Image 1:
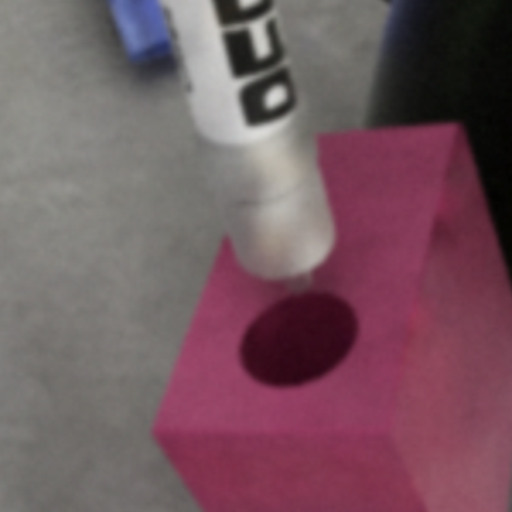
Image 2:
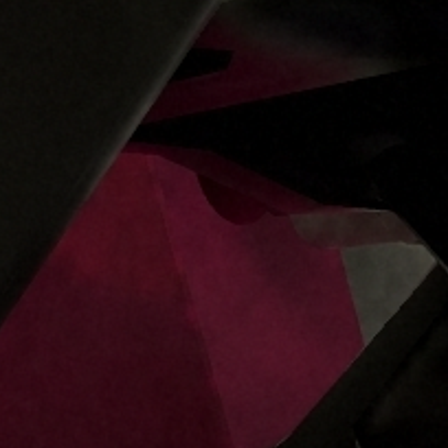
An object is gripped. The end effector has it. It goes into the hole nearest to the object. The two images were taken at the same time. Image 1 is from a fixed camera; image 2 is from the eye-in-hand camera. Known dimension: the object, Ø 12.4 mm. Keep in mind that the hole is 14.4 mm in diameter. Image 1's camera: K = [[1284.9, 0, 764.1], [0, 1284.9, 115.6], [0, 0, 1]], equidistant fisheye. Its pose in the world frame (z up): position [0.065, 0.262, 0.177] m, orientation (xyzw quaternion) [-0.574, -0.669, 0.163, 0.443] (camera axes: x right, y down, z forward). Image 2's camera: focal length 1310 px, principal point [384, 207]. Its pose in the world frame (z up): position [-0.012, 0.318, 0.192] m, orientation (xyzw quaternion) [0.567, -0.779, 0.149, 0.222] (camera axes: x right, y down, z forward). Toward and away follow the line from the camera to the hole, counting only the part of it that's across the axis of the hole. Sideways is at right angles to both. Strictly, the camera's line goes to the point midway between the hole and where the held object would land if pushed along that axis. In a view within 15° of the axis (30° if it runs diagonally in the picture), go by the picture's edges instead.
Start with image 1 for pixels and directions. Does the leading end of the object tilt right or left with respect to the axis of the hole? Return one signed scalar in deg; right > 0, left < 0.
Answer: -5
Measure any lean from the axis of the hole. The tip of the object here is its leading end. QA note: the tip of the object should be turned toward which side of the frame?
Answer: Right
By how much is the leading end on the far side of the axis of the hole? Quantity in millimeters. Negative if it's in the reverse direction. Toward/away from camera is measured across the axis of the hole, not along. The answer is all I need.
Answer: 5
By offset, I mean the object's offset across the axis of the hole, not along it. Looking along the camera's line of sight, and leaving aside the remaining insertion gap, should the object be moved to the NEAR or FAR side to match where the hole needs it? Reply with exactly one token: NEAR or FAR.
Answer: NEAR
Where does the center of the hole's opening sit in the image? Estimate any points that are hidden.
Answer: [298, 338]
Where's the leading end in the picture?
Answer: [300, 290]
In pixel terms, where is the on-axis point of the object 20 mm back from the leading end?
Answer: [258, 155]
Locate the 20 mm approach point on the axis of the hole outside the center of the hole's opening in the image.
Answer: [236, 207]
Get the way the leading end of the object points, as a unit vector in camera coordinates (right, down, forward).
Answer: [-0.01, 0.78, 0.62]
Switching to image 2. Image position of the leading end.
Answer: [267, 202]
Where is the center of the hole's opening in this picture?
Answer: [236, 159]
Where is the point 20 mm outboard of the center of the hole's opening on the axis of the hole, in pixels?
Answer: [393, 129]
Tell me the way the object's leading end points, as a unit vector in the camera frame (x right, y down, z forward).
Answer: [-0.80, 0.10, 0.60]
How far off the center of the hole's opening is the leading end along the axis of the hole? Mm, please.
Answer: 2 mm
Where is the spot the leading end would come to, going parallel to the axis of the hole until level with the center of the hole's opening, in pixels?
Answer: [250, 205]
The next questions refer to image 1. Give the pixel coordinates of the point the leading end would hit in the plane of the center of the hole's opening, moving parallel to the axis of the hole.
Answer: [307, 304]
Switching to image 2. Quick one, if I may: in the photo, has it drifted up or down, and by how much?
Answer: Down, 5 mm
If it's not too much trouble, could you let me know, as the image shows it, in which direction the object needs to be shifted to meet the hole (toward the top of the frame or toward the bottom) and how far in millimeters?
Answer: Toward the top of the frame, 5 mm
